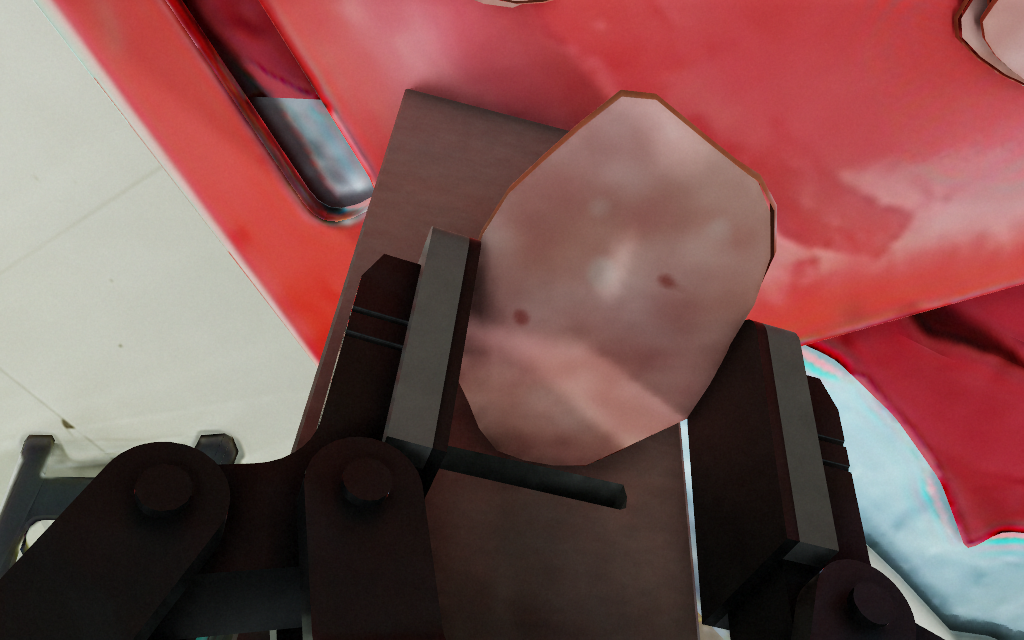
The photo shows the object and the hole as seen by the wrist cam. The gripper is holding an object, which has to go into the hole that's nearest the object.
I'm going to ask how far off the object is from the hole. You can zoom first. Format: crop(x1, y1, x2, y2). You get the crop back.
crop(330, 20, 900, 590)
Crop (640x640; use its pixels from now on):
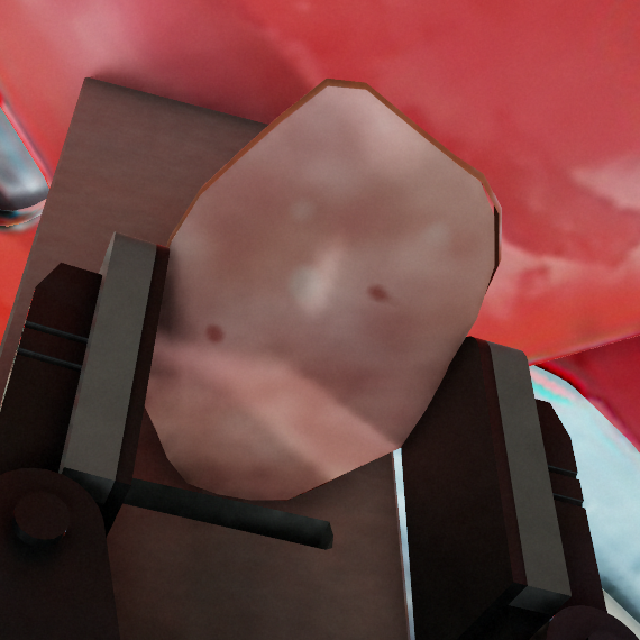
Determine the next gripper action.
Roll the object 3° clockwise, as seen from its rear end. Shift the object 5.7 mm to the left and 3.2 mm nearer to the camera. Then guide it straight in.
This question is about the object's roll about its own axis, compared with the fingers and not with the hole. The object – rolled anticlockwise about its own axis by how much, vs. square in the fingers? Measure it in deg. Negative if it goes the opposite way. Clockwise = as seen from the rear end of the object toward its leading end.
2
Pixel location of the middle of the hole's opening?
(187, 504)
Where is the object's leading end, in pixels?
(235, 494)
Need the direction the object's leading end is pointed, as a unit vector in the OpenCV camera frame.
[-0.25, 0.75, 0.61]
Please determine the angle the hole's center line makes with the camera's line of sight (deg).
43°
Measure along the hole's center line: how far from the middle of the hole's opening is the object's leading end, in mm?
2.1 mm
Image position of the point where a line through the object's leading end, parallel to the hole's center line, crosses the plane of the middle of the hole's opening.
(231, 503)
